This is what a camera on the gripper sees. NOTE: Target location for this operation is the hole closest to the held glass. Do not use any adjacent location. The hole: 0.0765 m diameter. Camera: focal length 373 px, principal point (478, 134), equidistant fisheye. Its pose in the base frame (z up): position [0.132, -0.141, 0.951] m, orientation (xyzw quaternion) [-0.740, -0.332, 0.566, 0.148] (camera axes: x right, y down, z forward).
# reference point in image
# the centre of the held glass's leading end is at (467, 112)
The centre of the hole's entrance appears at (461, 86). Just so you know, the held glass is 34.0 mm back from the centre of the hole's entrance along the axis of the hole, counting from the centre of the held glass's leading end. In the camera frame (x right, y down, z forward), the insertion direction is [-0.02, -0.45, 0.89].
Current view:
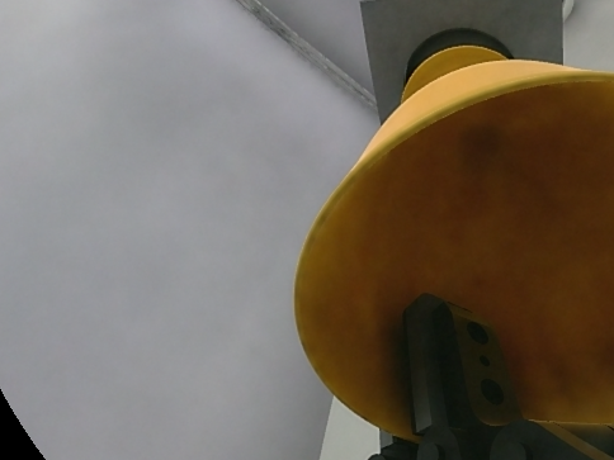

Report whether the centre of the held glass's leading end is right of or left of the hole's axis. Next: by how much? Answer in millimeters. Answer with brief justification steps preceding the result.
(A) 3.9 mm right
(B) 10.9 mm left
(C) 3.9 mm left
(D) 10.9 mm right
Leading end at (467, 112), hole at (461, 86)
Gap along the axis ≈ 34.0 mm
Pushed straight in, it lands at (467, 92)
Its miss has a component of 6.0 px right
Scale that way ≈ 1.54 px/mm
Offset = 6.0 / 1.54 = 3.9 mm
Answer: A
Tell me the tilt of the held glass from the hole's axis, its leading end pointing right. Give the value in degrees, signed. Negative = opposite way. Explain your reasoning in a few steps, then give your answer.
Leading end at (467, 112)
50 mm back along its center line: (477, 136)
If it were straight, that would be at (466, 156)
The difference has a component of 9.8 px right
At about 2.25 px/mm, that's 9.8 / 2.25 = 4.4 mm
Its back end leans asin(4.4 / 50) = 5° that way, so its leading end points left
Answer: -5
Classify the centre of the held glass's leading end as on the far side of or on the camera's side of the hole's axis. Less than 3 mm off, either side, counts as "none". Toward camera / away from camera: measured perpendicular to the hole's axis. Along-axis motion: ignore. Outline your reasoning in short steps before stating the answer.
Leading end at (467, 112), hole at (461, 86)
Gap along the axis ≈ 34.0 mm
Pushed straight in, it lands at (467, 92)
Its miss has a component of 6.0 px away from the camera
Scale that way ≈ 1.44 px/mm
Offset = 6.0 / 1.44 = 4.2 mm
Answer: far side
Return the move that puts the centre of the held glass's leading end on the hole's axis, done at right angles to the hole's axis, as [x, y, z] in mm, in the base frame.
[0.1, 0.6, 5.6]
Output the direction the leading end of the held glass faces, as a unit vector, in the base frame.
[-1.00, -0.03, -0.05]
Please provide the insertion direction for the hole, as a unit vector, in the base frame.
[-0.98, 0.17, 0.00]
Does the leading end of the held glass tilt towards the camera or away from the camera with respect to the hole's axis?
away
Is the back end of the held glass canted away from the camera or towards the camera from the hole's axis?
towards
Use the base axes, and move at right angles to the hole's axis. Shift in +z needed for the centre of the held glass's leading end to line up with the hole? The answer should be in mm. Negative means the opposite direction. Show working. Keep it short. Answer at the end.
Move right ≈ -3.9 mm, along [0.11, 0.63, -0.77]
Move away from the camera ≈ -4.1 mm, along [-0.13, -0.76, -0.64]
z: -3.9 × -0.77 + -4.1 × -0.64 = 5.6 mm
Answer: +5.6
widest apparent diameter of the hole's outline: 117 px
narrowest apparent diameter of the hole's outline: 110 px
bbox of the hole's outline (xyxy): [403, 28, 520, 138]
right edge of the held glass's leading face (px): (532, 113)
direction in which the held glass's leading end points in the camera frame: [-0.12, -0.27, 0.96]
